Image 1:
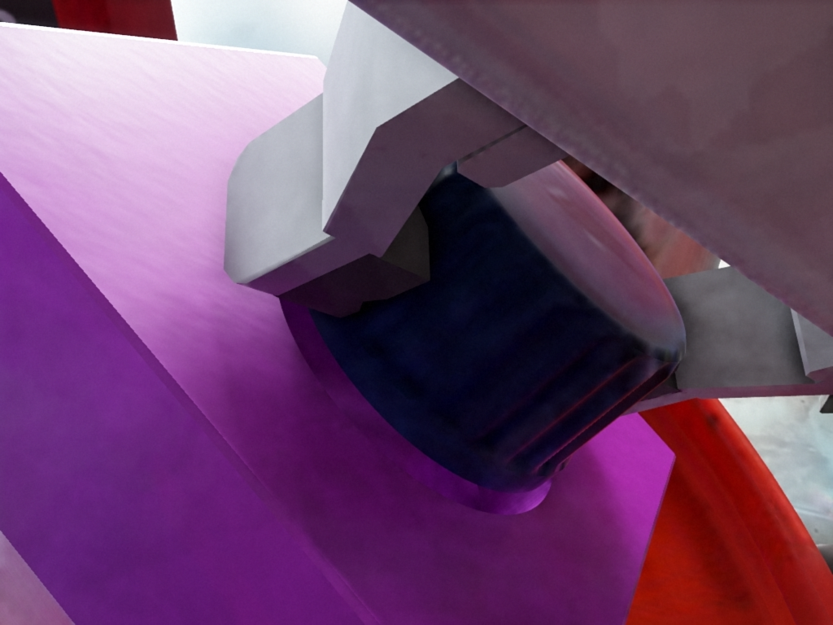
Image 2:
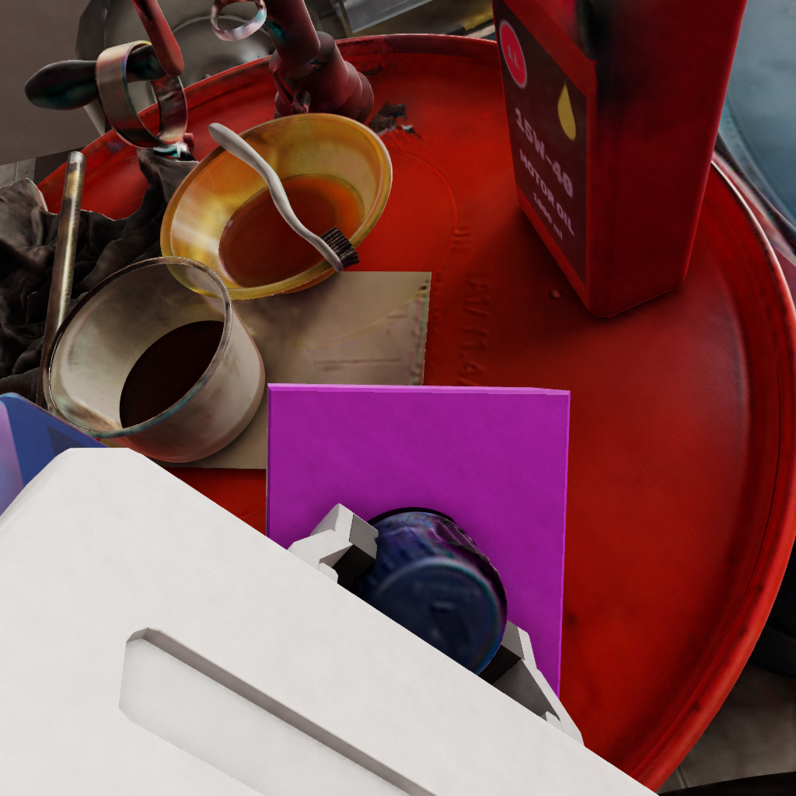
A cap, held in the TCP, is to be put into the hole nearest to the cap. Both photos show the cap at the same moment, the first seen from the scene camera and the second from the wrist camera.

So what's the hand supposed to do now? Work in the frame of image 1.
It's lined up and straight, so guide it straight in.
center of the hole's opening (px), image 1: (424, 356)
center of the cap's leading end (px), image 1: (434, 343)
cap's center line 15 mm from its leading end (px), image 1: (510, 275)
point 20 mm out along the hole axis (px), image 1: (524, 264)
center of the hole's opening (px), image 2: (409, 585)
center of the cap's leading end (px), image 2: (411, 586)
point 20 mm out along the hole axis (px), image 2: (424, 608)
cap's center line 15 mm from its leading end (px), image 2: (423, 604)
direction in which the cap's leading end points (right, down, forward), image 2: [-0.21, -0.07, 0.97]
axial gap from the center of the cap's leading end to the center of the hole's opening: 2.4 mm
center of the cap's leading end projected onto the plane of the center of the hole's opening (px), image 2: (410, 584)
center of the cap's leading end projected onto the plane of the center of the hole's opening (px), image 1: (423, 354)
